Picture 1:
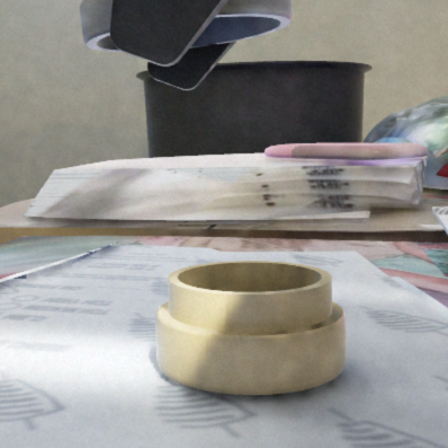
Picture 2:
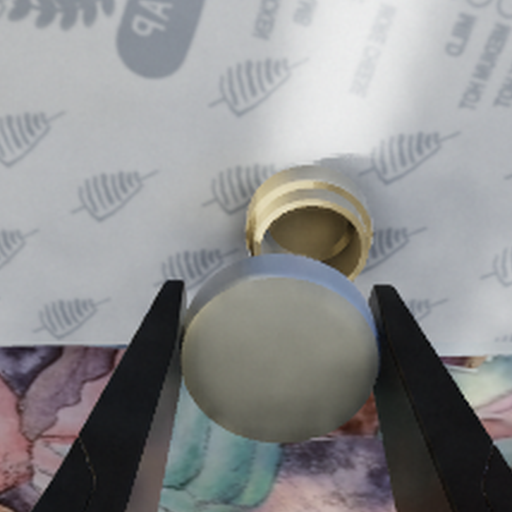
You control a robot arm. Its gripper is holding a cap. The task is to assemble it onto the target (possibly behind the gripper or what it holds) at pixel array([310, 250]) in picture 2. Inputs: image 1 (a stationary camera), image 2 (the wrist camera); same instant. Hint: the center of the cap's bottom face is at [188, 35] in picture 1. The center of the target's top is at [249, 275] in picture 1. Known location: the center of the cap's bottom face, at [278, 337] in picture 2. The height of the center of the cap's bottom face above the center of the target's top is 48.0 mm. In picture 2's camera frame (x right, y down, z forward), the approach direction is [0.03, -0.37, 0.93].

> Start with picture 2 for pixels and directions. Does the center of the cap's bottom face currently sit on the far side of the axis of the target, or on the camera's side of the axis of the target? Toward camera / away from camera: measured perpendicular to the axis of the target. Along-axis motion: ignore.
camera's side
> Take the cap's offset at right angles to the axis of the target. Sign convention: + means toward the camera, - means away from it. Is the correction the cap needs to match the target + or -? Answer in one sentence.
The correction is -.
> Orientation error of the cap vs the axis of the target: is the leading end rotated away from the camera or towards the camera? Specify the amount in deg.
5 deg away
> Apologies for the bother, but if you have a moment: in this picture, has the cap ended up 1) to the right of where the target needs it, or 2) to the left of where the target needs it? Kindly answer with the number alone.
2
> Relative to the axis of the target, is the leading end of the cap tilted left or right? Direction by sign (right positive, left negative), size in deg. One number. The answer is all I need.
-1
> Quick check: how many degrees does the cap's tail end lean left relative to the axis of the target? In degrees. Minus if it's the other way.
-1
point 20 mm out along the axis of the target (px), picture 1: [247, 178]
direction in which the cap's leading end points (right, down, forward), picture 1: [0.11, 0.99, 0.05]
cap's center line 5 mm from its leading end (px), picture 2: [279, 353]
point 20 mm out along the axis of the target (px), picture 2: [315, 294]
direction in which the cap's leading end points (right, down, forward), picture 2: [0.03, -0.29, 0.96]
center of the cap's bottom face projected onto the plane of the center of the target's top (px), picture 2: [277, 216]
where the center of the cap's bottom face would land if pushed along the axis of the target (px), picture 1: [193, 286]
